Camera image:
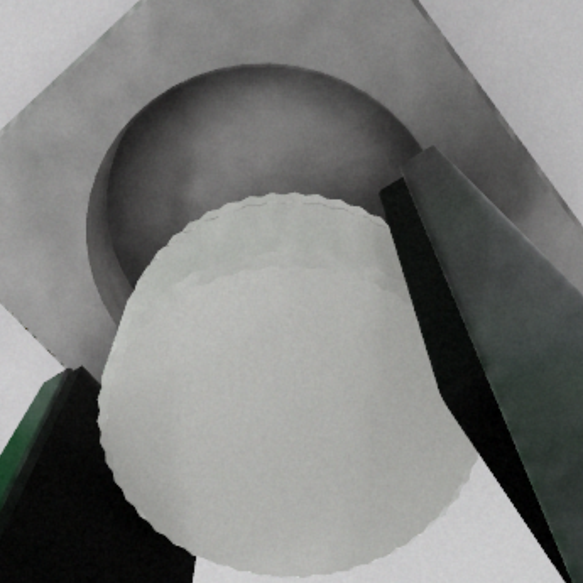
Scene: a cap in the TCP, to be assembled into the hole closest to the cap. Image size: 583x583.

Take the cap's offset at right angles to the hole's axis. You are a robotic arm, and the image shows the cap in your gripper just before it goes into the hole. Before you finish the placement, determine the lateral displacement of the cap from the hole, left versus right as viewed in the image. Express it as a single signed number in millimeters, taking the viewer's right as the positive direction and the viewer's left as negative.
+4 mm
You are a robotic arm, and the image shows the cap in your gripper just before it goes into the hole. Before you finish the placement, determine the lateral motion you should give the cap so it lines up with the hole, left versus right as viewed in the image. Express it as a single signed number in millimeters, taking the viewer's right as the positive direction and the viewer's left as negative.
-4 mm
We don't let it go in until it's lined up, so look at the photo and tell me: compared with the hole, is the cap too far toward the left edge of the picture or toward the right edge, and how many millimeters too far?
Toward the right edge, 4 mm
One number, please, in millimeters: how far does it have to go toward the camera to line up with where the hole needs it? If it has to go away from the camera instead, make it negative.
+10 mm
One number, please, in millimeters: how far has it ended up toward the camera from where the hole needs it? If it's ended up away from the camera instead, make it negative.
-10 mm
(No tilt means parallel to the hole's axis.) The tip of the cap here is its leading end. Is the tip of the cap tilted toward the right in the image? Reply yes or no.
no
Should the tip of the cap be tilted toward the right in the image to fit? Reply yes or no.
yes
